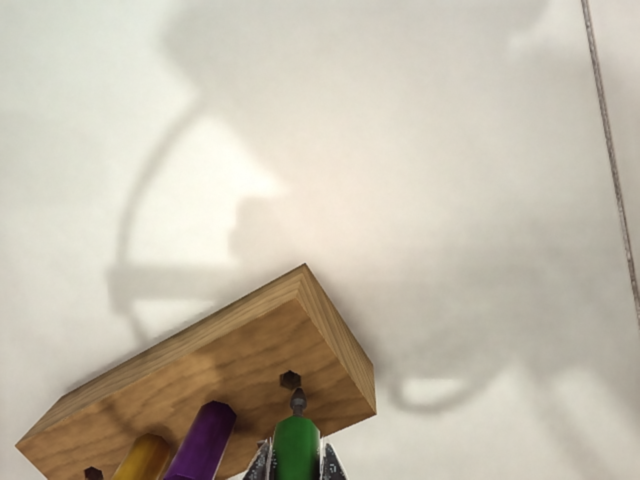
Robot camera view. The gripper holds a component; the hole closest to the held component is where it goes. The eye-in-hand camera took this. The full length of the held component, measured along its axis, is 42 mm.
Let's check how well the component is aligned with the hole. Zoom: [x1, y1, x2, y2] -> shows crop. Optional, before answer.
[220, 340, 360, 480]
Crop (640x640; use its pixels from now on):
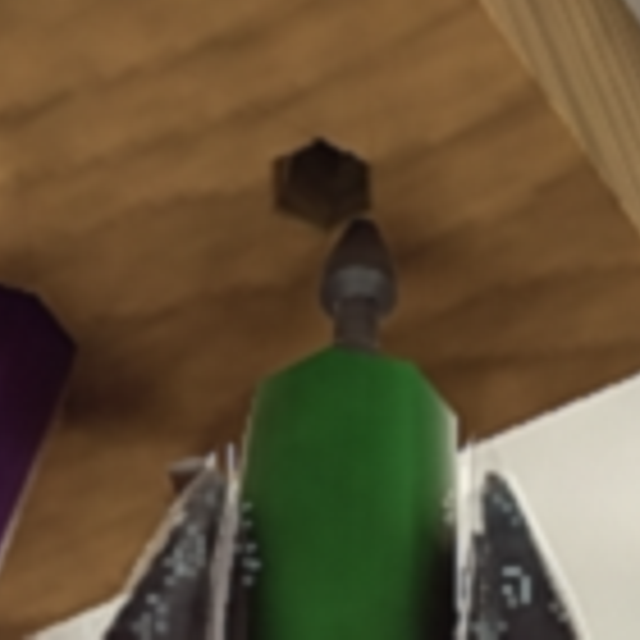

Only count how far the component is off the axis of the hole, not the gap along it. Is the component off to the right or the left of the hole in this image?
The right

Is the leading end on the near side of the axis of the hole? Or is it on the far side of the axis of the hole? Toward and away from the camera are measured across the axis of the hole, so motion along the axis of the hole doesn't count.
Far side

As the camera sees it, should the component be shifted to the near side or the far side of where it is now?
the near side

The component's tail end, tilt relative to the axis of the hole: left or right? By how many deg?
5° right

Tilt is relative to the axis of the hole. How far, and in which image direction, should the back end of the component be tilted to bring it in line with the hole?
5° to the left

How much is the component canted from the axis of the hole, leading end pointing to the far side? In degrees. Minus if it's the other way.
-1

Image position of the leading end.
[362, 226]

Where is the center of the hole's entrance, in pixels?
[322, 188]

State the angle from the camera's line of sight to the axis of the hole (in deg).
39

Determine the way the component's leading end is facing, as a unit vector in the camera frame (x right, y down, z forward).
[0.00, -0.36, 0.93]

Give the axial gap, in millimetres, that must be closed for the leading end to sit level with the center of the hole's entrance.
1.2 mm

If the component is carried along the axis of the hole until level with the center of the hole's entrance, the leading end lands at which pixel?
[365, 213]

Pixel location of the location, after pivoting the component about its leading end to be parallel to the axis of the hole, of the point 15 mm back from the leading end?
[329, 406]
